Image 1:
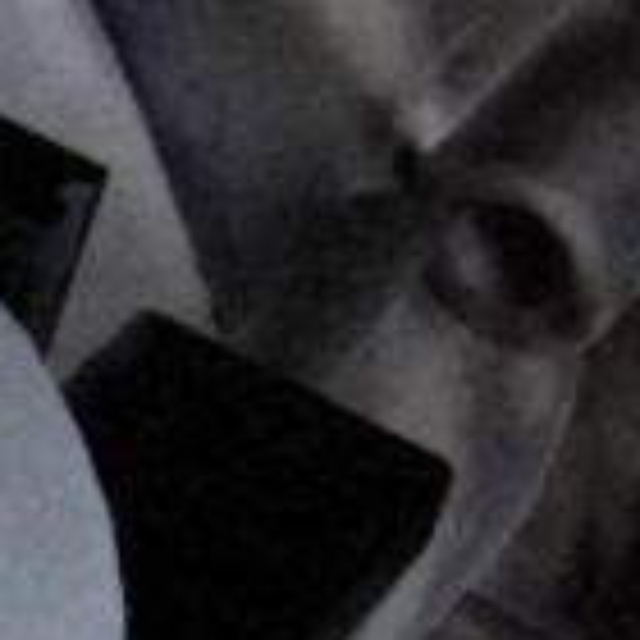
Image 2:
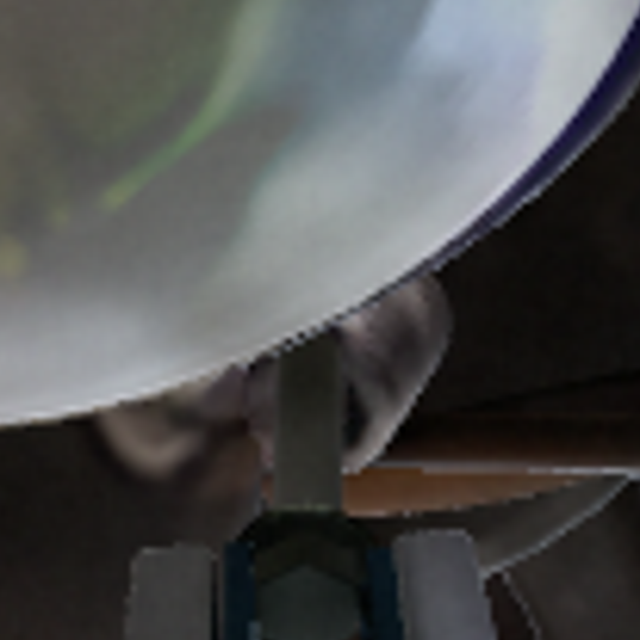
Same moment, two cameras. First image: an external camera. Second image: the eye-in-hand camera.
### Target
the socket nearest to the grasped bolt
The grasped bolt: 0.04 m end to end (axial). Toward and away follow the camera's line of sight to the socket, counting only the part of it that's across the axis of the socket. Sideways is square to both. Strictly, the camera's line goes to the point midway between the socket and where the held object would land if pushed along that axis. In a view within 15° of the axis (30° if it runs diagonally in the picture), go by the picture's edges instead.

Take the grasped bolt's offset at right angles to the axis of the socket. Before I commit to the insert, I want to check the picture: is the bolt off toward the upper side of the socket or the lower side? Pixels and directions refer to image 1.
It's off toward the upper side in the picture.

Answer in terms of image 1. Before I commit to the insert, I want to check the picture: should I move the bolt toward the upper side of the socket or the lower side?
Move it toward the lower side in the picture.

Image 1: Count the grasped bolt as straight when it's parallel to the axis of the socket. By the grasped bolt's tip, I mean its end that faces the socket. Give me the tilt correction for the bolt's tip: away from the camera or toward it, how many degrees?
Toward the camera, 16°

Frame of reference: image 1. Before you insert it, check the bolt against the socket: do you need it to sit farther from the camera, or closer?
Closer

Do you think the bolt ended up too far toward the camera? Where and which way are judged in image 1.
No
